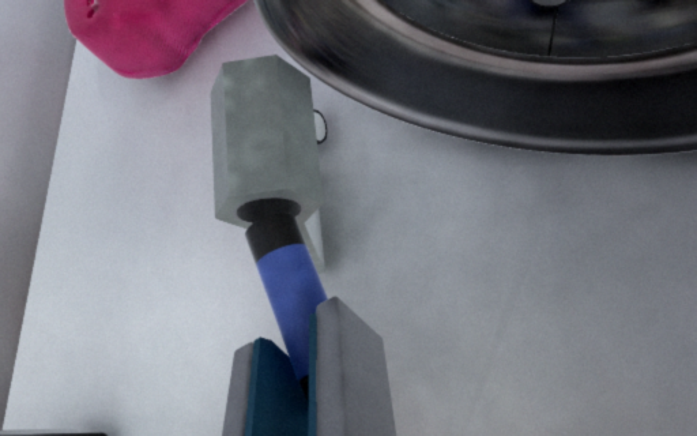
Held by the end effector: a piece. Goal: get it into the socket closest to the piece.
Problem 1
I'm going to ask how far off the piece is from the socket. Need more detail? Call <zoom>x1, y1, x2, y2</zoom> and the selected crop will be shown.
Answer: <zoom>120, 140, 350, 370</zoom>
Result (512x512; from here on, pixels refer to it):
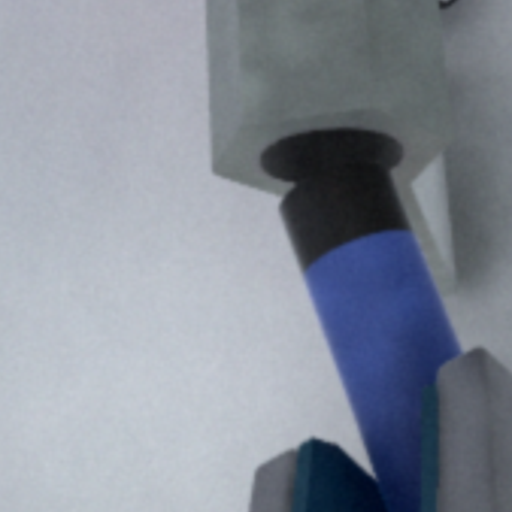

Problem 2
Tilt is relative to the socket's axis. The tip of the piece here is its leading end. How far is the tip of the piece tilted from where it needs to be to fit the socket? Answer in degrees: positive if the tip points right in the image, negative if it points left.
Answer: -15.7°

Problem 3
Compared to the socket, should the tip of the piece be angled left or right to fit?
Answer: Right.

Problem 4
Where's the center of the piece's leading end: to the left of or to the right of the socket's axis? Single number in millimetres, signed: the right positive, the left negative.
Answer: -1

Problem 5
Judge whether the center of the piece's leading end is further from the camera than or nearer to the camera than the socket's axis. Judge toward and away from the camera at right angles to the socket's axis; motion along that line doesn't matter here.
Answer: nearer

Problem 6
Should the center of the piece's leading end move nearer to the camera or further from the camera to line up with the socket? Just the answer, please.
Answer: further

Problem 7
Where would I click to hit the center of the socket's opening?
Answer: (332,158)

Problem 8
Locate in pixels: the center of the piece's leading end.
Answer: (329,178)

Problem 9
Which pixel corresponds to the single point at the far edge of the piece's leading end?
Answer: (331,199)

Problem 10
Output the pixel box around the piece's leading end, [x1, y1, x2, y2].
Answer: [275, 150, 382, 206]

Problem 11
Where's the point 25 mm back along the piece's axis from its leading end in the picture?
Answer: (403,369)

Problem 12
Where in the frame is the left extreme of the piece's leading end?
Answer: (275,197)

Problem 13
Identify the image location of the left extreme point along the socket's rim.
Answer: (258,163)

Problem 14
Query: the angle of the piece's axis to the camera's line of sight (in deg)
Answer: 68.1°

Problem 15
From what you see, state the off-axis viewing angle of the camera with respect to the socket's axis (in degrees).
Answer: 67.0°

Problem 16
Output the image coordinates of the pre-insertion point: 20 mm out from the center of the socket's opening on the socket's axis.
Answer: (343,315)

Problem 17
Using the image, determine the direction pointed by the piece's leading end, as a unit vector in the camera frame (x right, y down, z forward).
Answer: [-0.38, -0.86, 0.33]

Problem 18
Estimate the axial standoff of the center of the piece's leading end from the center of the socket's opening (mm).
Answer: 4 mm

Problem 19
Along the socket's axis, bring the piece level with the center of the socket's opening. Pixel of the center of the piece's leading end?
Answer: (327,149)

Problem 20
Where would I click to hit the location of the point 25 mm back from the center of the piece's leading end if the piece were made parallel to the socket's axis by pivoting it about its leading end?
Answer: (344,383)
